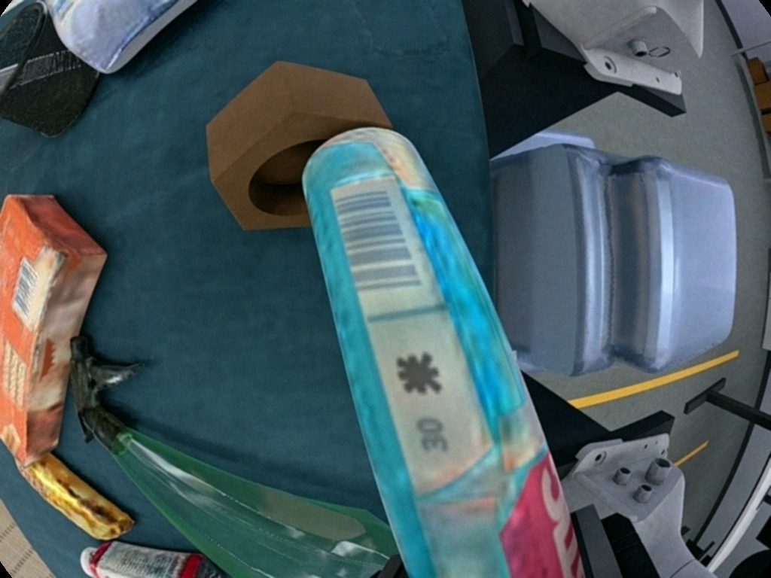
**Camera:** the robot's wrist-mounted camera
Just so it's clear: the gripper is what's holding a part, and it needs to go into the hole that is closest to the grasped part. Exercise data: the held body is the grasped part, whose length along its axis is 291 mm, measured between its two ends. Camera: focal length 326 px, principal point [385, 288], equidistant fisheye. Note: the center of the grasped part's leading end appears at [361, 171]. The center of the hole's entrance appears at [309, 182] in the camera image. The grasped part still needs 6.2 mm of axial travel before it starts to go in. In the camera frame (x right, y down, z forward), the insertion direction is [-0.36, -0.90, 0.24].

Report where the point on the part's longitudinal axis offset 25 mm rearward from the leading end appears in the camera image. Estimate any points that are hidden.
[377, 217]

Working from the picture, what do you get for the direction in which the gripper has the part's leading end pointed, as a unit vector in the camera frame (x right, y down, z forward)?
[-0.27, -0.85, 0.45]

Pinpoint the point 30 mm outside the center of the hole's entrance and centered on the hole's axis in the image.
[330, 244]

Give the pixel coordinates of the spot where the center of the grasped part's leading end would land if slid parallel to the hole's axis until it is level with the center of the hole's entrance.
[356, 160]

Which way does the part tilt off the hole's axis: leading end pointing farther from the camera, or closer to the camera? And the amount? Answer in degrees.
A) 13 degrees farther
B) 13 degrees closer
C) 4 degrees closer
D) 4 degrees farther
A

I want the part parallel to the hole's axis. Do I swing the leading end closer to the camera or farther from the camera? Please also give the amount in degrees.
13 degrees closer

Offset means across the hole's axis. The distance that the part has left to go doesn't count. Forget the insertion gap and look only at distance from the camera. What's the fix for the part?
Move it away from the camera.

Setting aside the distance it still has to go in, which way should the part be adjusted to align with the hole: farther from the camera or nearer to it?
Farther

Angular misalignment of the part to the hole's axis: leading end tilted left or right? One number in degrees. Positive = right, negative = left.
4

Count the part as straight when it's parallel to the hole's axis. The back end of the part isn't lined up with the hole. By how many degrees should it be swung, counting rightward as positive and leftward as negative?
+4°

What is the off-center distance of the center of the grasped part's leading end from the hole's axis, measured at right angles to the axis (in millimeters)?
21
